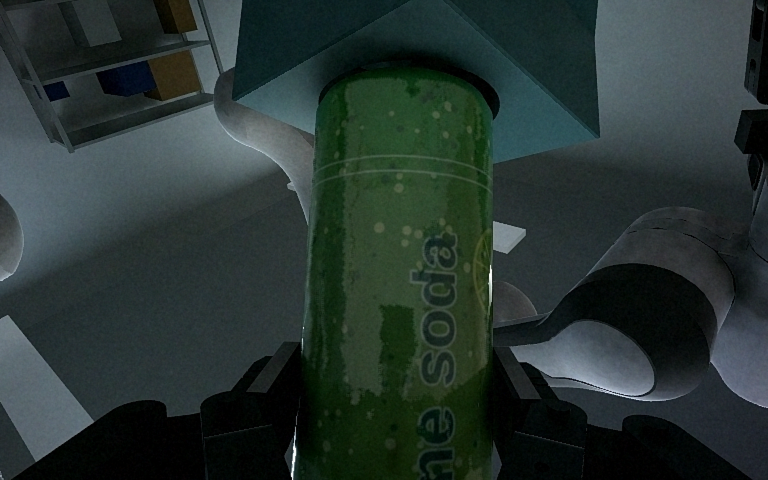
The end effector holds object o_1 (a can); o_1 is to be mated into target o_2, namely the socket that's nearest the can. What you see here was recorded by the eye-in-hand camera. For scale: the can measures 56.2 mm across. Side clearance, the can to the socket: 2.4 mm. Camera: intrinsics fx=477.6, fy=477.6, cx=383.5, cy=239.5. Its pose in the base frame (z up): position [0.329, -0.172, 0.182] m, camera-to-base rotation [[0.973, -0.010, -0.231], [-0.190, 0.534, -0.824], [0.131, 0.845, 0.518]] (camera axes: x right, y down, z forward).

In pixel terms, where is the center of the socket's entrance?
(408, 111)
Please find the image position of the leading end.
(404, 103)
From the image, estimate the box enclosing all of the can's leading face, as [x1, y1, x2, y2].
[328, 62, 481, 133]
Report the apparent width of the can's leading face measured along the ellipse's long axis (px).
154
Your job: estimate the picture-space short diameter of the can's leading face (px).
71
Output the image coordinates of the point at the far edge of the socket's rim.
(406, 146)
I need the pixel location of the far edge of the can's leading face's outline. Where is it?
(403, 133)
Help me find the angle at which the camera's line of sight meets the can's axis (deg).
63.6
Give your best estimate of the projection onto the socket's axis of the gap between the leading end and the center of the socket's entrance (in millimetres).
1
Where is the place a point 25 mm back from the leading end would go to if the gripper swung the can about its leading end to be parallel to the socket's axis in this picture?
(402, 176)
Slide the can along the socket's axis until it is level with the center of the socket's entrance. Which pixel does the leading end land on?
(404, 100)
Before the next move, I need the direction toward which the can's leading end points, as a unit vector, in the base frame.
[0.01, -0.68, -0.73]
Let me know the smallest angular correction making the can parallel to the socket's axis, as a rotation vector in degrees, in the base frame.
[-1, 0, 0]
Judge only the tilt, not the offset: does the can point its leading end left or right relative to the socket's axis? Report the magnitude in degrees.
0.2 degrees right
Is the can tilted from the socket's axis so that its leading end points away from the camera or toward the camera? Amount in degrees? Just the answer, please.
1.2 degrees toward
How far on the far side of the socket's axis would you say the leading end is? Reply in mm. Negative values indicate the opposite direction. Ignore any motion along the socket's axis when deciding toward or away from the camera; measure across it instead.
-8
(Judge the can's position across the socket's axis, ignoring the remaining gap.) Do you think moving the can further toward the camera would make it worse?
Yes
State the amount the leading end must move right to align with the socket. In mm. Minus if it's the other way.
1
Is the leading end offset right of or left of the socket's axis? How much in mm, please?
1 mm left
